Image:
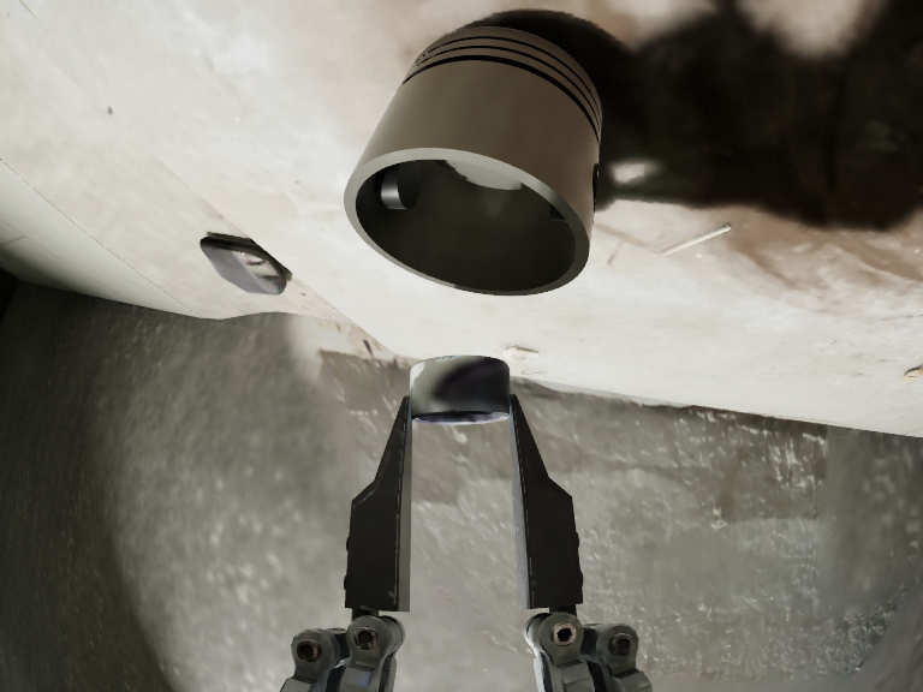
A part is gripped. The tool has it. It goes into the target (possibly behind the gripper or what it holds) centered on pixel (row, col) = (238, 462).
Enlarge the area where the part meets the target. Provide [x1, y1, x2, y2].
[170, 70, 660, 560]
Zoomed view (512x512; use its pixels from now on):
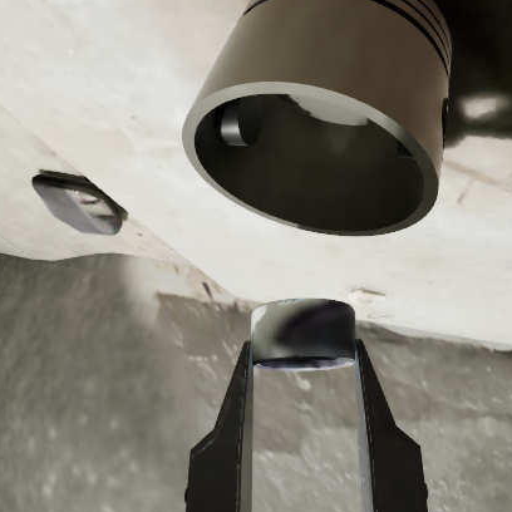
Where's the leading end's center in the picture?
(303, 311)
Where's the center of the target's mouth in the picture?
(305, 175)
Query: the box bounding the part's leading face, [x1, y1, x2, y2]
[251, 297, 354, 322]
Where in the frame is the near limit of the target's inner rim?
(321, 99)
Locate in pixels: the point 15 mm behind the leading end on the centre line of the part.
(304, 363)
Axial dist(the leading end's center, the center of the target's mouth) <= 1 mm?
No
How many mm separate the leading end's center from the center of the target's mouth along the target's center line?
23.1 mm
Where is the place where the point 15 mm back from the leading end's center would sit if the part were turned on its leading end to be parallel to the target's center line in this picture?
(290, 361)
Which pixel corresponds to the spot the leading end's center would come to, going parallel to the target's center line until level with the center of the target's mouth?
(322, 239)
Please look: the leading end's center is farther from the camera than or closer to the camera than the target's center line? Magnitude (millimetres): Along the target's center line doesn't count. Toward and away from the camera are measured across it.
Farther, 33.7 mm
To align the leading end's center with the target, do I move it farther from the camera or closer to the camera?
Closer
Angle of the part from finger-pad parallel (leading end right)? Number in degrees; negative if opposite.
0
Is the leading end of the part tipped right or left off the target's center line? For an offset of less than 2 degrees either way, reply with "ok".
Left
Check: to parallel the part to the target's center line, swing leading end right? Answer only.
Yes
